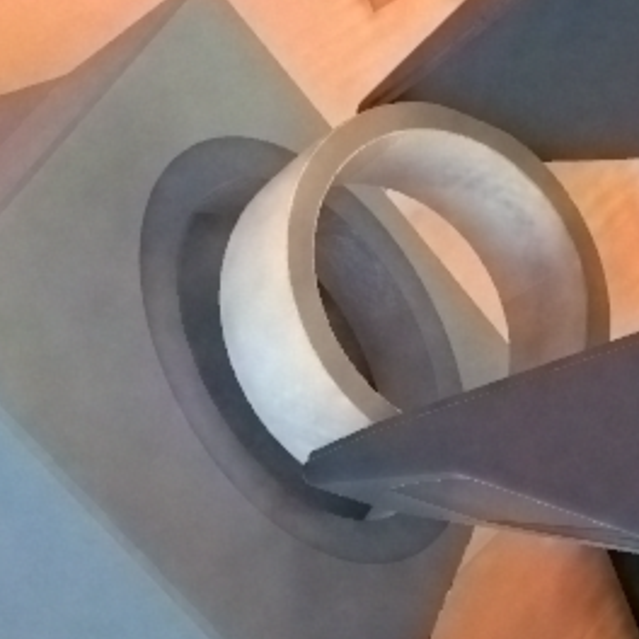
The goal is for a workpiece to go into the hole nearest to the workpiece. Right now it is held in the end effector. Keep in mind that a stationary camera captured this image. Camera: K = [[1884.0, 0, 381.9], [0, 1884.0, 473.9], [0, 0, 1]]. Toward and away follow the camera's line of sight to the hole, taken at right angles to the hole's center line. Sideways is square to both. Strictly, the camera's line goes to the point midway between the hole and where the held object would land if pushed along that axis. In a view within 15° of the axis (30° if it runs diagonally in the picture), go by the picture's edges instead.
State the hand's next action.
Tilt the workpiece's tail end 20 deg further from the camera, pivoting on its leading end. Move the workpiece 1.7 mm toward the top of the picture and 0.7 mm further from the camera. Then push it straight in.
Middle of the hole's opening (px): [316, 345]
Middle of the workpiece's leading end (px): [383, 326]
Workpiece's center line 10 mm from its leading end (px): [430, 296]
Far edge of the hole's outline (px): [405, 297]
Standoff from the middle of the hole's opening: 9.5 mm
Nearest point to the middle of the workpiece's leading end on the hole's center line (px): [378, 310]
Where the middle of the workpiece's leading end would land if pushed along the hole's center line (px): [321, 360]
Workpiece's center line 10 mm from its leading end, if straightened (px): [451, 288]
